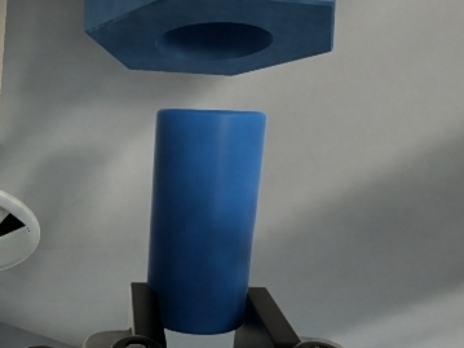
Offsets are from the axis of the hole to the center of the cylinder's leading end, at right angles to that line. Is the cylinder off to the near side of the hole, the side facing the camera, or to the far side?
far
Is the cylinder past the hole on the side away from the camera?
Yes
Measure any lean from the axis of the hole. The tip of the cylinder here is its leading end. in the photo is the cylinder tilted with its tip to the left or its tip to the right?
right
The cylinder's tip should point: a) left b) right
a
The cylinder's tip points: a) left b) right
b
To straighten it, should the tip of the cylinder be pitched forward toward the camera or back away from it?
The tip should be pitched back away from the camera.
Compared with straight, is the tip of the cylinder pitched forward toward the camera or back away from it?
The tip is pitched forward toward the camera.
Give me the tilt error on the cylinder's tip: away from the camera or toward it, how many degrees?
Toward the camera, 12°
